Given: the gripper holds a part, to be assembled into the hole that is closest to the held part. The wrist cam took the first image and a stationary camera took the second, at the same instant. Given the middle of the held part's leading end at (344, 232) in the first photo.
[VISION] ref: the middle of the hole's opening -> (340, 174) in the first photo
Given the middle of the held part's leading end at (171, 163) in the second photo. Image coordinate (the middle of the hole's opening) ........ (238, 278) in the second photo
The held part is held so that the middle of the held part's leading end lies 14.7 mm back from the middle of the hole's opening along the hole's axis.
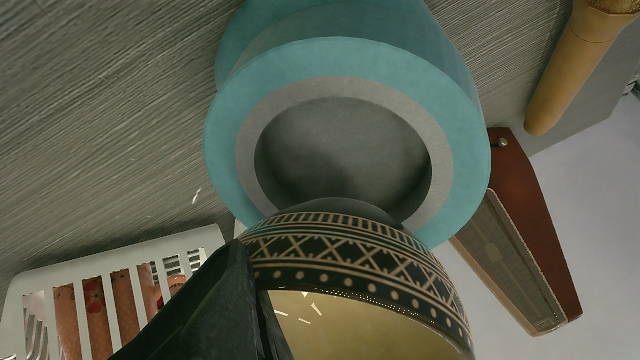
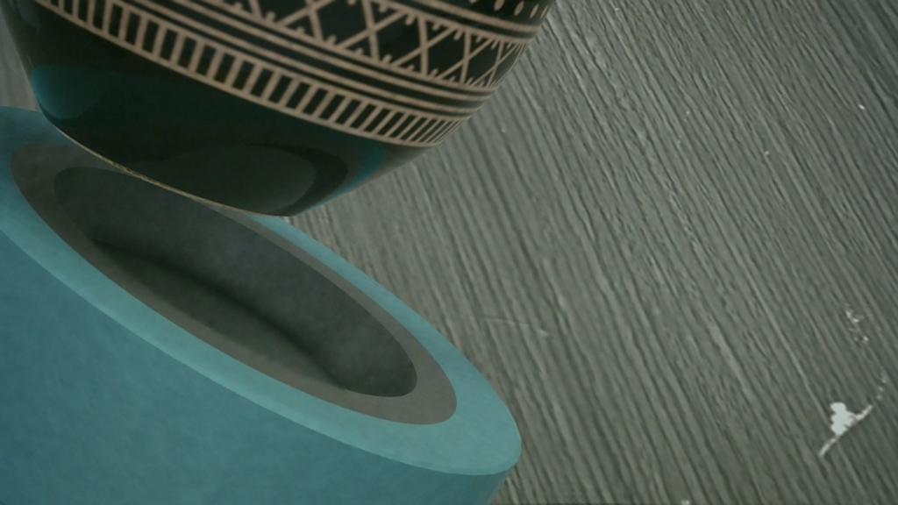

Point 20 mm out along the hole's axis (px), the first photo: (335, 203)
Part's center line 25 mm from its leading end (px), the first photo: (337, 278)
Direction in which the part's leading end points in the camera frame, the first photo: [0.17, -0.74, 0.65]
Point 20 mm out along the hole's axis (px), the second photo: (288, 194)
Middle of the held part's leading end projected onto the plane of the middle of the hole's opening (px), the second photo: (135, 226)
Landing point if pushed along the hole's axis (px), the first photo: (347, 211)

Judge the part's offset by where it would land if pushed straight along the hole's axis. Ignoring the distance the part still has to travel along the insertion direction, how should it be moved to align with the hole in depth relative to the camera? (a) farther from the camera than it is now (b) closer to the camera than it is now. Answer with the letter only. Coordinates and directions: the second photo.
a

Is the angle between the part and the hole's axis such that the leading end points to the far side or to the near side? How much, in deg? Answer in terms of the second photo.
Near side, 1.5 deg

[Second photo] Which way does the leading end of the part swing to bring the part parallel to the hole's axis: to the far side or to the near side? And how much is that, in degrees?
Far side, 1.5 deg

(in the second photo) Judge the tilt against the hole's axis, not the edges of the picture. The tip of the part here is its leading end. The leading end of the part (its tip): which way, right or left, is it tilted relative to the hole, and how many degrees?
Right, 8.1°

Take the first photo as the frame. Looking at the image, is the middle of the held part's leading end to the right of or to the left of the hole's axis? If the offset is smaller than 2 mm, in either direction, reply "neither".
Right

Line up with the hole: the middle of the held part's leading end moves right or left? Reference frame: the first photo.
Left
